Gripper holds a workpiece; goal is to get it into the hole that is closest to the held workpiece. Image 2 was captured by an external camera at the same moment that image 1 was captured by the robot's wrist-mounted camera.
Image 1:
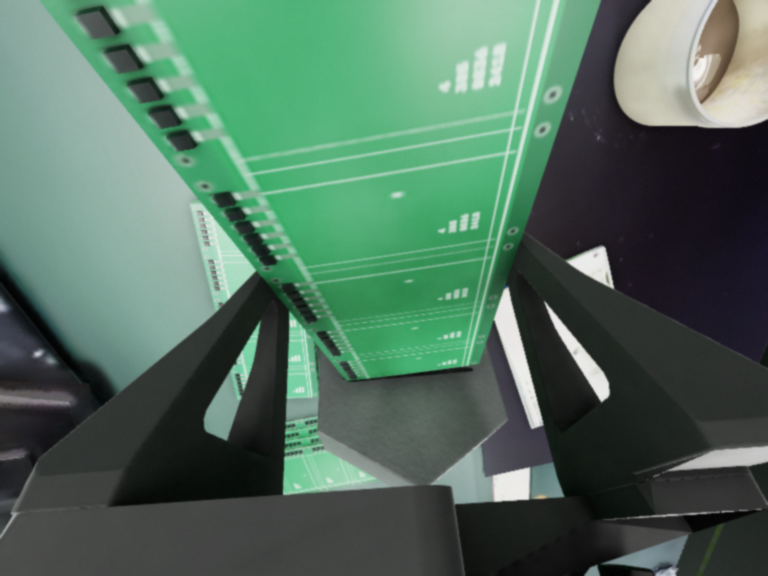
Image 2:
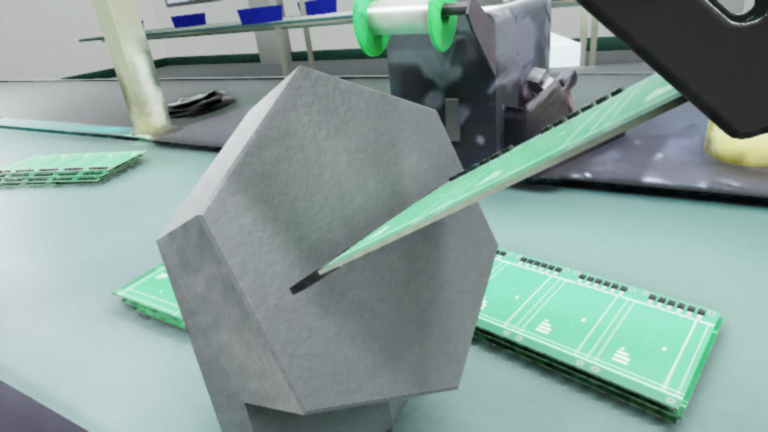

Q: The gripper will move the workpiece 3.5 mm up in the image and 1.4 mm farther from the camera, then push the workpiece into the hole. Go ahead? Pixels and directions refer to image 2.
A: No. That move goes the wrong way. Tilt the workpiece's back end 7.5° down in the image and 8.9° closer to the camera, pivoting on its leading end. Shift the workpiece 3.5 mm down in the image and 1.4 mm farther from the camera. Then slide it straight in.
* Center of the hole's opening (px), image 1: [408, 372]
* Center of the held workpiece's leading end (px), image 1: [411, 371]
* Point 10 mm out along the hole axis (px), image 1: [409, 365]
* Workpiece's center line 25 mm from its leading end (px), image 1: [408, 357]
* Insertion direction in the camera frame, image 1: [-0.04, 0.61, 0.79]
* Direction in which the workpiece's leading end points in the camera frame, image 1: [0.13, 0.52, 0.84]
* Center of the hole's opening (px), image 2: [383, 233]
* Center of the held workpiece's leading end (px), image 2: [394, 219]
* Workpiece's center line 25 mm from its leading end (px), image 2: [452, 190]
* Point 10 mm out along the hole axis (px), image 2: [401, 228]
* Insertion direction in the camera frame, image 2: [-0.62, 0.20, 0.76]
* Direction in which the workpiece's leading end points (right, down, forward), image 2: [-0.68, 0.36, 0.64]
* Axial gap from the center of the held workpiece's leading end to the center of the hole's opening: 9.5 mm
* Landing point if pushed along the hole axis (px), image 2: [377, 224]
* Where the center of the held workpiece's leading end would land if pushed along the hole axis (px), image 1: [410, 378]
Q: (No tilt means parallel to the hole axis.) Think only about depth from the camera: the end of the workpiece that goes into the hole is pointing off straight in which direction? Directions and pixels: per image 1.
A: Away from the camera
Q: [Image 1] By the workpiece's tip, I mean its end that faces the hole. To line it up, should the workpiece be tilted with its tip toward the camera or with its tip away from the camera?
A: Tilt it 8.7° with its tip toward the camera.
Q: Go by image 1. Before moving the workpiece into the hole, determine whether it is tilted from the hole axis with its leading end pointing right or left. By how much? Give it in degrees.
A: 7.8° right
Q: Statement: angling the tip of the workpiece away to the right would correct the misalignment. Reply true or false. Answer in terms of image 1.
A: false
